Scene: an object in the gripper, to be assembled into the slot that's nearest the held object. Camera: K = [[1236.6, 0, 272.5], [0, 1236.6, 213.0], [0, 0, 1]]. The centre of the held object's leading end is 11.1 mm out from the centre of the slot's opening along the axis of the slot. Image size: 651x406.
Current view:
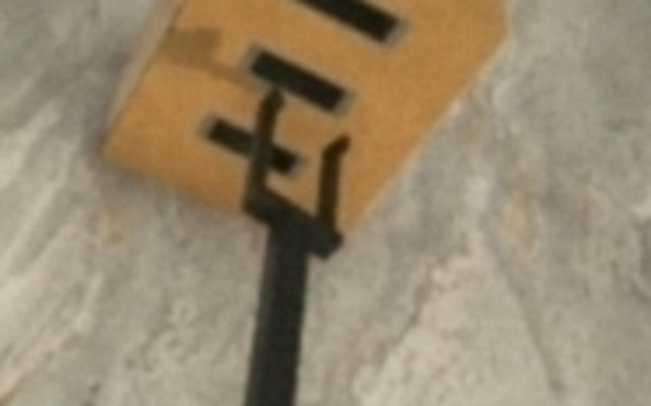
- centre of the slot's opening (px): (297, 81)
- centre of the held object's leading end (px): (304, 119)
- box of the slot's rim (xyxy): [247, 49, 347, 113]
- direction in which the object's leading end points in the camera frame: [0.09, -0.65, 0.76]
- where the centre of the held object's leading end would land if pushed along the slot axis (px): (309, 87)
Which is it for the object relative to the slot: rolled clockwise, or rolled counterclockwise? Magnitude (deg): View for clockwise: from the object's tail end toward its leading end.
clockwise, 9°
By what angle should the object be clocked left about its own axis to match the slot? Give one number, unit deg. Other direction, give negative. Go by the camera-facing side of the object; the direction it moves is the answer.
+9
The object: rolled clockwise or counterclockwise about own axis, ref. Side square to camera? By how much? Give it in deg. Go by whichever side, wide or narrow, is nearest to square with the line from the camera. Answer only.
clockwise, 32°
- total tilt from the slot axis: 2°
